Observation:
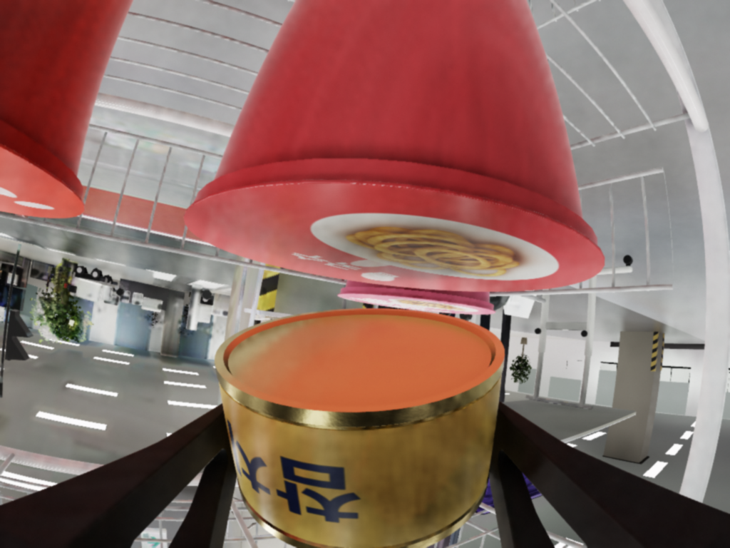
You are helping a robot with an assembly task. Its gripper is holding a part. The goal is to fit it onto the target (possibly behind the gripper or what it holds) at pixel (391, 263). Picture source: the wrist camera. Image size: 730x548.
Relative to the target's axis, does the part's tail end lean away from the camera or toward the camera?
Away

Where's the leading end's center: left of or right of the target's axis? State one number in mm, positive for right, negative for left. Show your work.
Leading end at (359, 342), target at (391, 263)
Gap along the axis ≈ 22.0 mm
Pushed straight on, it lands at (369, 259)
Its miss has a component of 22.7 px left
Scale that way ≈ 3.71 px/mm
Offset = 22.7 / 3.71 = 6.1 mm
Answer: -6.1

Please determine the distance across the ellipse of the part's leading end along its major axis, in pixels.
290 px

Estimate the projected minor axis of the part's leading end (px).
103 px

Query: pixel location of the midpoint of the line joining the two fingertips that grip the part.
(362, 422)

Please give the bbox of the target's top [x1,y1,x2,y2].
[183, 181, 606, 294]

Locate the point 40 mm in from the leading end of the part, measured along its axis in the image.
(363, 465)

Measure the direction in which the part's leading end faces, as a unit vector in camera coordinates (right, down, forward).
[-0.02, -0.99, -0.15]

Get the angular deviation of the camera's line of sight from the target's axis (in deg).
79°
